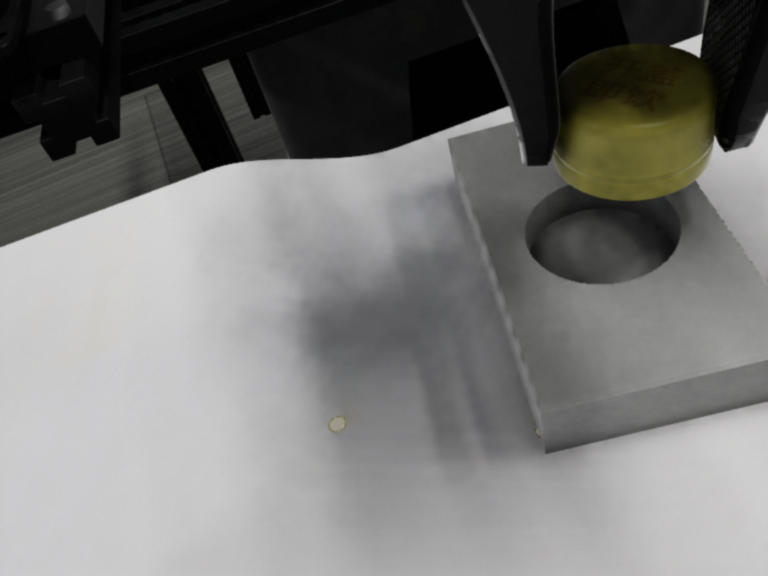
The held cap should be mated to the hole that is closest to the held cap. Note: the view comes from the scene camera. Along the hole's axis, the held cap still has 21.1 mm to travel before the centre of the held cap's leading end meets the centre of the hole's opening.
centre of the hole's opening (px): [600, 228]
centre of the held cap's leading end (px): [629, 151]
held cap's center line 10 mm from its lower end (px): [631, 110]
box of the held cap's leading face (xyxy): [552, 107, 711, 201]
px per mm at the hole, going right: 4.6
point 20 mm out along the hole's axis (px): [599, 159]
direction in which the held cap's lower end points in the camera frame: [0.20, 0.67, 0.71]
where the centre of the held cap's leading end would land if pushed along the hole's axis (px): [628, 225]
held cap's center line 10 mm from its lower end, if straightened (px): [630, 111]
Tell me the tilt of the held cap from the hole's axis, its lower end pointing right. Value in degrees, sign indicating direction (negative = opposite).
-0.7
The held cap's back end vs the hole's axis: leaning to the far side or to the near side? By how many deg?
1.2° to the far side
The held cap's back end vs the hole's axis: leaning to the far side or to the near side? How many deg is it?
1.2° to the far side
